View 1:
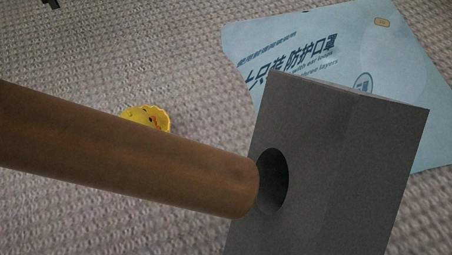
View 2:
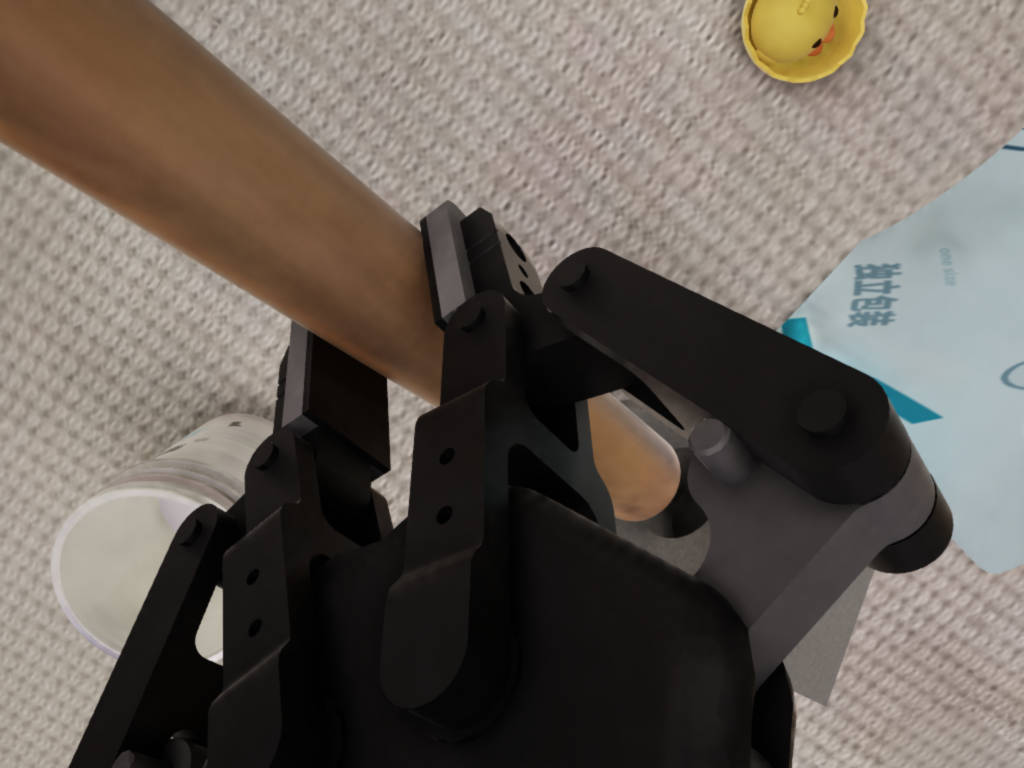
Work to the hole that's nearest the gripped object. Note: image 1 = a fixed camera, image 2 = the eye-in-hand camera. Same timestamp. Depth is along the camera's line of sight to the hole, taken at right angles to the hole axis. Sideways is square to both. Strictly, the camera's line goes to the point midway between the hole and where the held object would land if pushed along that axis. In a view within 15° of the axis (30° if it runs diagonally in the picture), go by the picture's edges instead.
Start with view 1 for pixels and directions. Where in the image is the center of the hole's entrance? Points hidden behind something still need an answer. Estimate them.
[269, 180]
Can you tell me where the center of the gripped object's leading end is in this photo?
[241, 188]
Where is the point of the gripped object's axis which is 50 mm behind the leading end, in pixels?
[141, 161]
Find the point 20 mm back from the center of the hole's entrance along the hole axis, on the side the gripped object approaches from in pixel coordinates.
[232, 177]
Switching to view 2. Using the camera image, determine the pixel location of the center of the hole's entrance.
[677, 491]
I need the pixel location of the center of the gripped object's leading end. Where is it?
[638, 477]
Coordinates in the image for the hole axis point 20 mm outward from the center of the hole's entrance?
[645, 468]
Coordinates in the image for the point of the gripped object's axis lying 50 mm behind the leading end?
[563, 423]
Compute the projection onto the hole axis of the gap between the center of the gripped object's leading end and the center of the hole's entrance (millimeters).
15.6 mm
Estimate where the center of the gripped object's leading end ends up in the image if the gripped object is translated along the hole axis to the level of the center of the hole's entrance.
[664, 495]
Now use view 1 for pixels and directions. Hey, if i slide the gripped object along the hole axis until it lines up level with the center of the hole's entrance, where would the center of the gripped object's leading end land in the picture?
[269, 191]
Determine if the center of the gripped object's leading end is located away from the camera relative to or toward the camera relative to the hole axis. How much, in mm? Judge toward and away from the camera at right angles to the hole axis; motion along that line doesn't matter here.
Toward, 0.9 mm
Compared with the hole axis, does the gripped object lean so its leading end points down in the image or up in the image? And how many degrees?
Down, 8.8°
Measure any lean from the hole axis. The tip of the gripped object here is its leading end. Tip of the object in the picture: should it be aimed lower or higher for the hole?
higher
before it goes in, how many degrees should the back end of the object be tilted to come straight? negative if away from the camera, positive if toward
-5.3°
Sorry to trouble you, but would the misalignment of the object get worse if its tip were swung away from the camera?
Yes
